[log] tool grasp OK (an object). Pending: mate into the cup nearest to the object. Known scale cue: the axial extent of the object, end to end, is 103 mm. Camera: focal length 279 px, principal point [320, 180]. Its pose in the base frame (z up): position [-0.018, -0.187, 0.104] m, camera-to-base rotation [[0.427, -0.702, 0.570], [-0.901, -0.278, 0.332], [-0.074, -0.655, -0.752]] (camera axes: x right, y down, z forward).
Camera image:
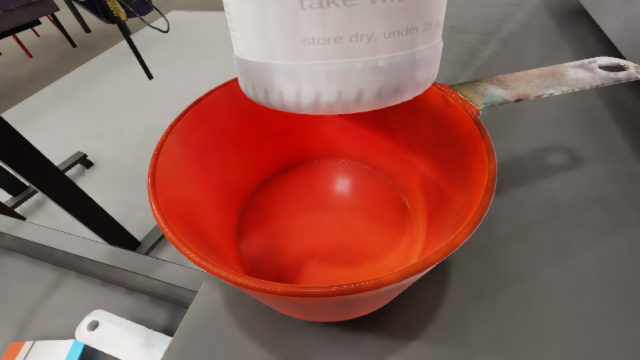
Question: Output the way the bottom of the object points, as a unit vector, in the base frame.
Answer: [-0.22, -0.10, -0.97]
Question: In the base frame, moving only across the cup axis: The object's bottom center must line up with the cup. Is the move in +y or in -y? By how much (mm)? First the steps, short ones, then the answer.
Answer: Move right ≈ -6.3 mm, along [0.45, -0.89, 0.00]
Move away from the camera ≈ -9.4 mm, along [0.89, 0.45, 0.00]
y: -6.3 × -0.89 + -9.4 × 0.45 = 1.4 mm
Final answer: +y, 1.4 mm
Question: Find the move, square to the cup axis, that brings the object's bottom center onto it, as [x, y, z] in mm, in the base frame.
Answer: [-11.2, 1.4, 0.0]
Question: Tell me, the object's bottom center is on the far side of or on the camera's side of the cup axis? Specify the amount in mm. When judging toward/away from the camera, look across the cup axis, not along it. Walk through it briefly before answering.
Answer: Bottom at [336, 83], cup at [317, 133]
Gap along the axis ≈ 9.7 mm
Pushed straight in, it lands at [337, 112]
Its miss has a component of 19.3 px away from the camera
Scale that way ≈ 2.06 px/mm
Offset = 19.3 / 2.06 = 9.4 mm
Final answer: Far side, 9.4 mm
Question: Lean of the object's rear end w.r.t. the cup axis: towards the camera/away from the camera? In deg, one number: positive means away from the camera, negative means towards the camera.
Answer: +14
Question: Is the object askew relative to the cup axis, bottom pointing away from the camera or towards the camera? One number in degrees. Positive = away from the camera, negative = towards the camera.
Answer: -14
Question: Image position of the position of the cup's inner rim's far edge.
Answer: [315, 60]
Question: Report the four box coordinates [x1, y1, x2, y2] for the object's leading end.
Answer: [246, 62, 430, 118]
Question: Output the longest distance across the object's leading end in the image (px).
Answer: 185 px
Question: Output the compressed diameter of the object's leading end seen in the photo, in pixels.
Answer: 55 px
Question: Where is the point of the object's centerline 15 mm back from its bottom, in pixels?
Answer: [334, 24]
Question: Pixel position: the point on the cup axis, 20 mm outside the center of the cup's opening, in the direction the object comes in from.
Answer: [310, 66]
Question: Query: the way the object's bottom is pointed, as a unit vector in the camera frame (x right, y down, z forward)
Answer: [0.07, 0.82, 0.57]
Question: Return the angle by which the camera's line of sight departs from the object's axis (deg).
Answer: 74°
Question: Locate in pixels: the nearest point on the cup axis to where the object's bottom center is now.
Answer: [314, 104]
